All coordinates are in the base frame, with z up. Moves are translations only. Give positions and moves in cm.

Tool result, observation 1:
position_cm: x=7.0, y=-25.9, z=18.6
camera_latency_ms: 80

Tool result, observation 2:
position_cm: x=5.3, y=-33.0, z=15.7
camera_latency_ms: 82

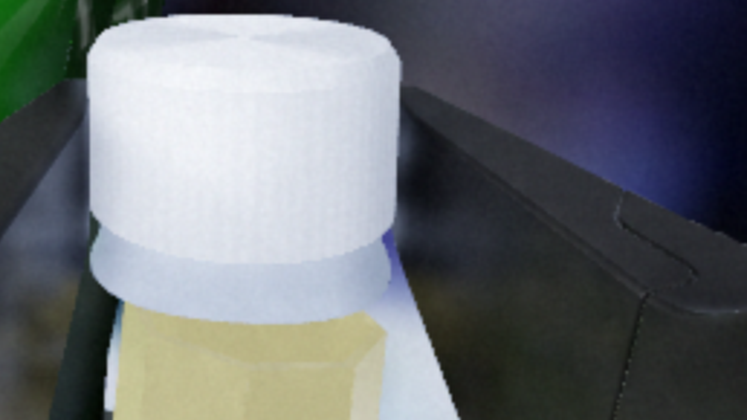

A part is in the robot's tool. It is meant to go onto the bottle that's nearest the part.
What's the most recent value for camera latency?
82 ms
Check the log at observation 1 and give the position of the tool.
x=7.0, y=-25.9, z=18.6
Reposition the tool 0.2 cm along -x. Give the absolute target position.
x=5.1, y=-33.0, z=15.7
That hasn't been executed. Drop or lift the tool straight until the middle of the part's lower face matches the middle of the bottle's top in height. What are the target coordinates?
x=5.3, y=-33.0, z=15.0
